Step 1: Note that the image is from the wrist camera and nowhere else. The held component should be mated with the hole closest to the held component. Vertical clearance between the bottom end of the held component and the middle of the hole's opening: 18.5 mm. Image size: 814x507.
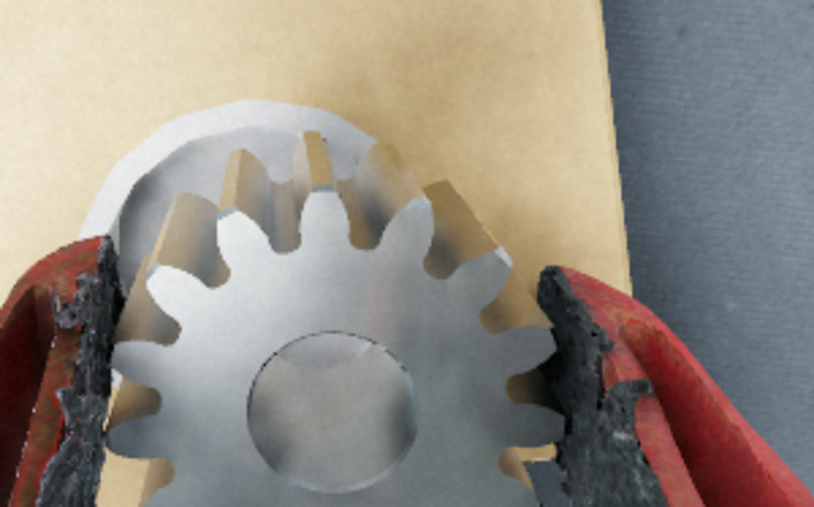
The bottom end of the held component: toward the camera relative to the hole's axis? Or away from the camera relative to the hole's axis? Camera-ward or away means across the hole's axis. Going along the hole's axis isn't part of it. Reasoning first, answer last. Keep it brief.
Leading end at [318, 307], hole at [260, 283]
Gap along the axis ≈ 18.5 mm
Pushed straight in, it lands at [310, 256]
Its miss has a component of 24.8 px toward the camera
Scale that way ≈ 7.0 px/mm
Offset = 24.8 / 7.0 = 3.5 mm
=> toward

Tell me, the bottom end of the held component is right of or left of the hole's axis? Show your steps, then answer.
Leading end at [318, 307], hole at [260, 283]
Gap along the axis ≈ 18.5 mm
Pushed straight in, it lands at [310, 256]
Its miss has a component of 52.3 px right
Scale that way ≈ 7.31 px/mm
Offset = 52.3 / 7.31 = 7.2 mm
=> right

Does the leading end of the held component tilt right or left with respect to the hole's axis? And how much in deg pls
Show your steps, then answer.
Leading end at [318, 307]
20 mm back along its center line: [329, 386]
If it were straight, that would be at [329, 386]
The difference has a component of 0.4 px left
At about 10.42 px/mm, that's 0.4 / 10.42 = 0.0 mm
Its rear end leans asin(0.0 / 20) = 0° that way
=> 0°
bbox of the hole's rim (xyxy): [101, 126, 420, 431]
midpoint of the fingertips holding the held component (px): [324, 304]
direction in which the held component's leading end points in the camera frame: [0.05, -0.15, 0.99]
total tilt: 0°
